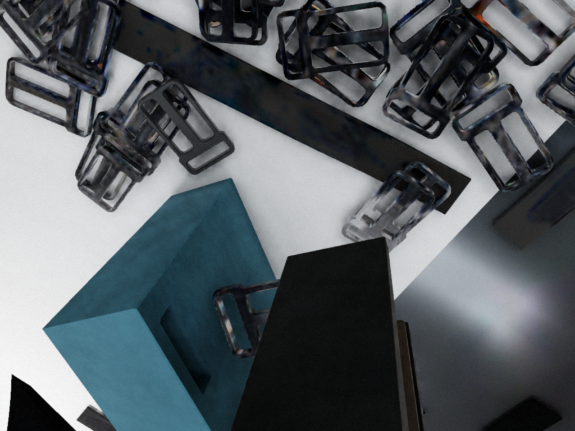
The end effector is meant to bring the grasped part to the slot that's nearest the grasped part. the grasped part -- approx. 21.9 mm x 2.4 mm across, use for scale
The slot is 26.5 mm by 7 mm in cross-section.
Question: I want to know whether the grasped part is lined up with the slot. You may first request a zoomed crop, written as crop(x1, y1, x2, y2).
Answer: crop(80, 191, 320, 431)
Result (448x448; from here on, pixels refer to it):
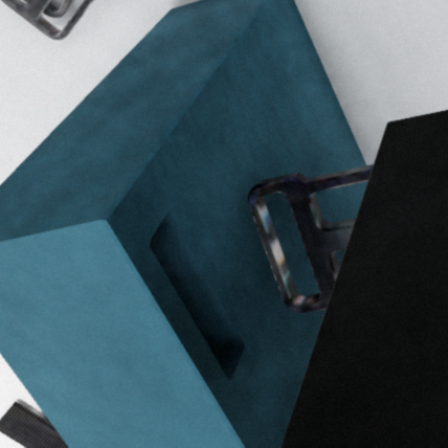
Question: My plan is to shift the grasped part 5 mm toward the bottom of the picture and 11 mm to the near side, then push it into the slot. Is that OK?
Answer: Not yet. Turn the grasped part 14° counterclockwise, as seen from its rear end. Then make that move, and guide it straight in.
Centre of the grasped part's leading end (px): [267, 250]
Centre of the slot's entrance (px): [200, 298]
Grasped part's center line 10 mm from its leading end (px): [325, 238]
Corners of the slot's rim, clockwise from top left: [168, 210], [245, 345], [230, 382], [147, 243]
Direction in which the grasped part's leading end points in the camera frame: [-0.92, 0.25, 0.29]
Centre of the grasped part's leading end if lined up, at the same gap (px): [236, 291]
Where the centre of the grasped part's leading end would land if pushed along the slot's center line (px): [233, 256]
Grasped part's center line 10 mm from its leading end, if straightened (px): [325, 239]
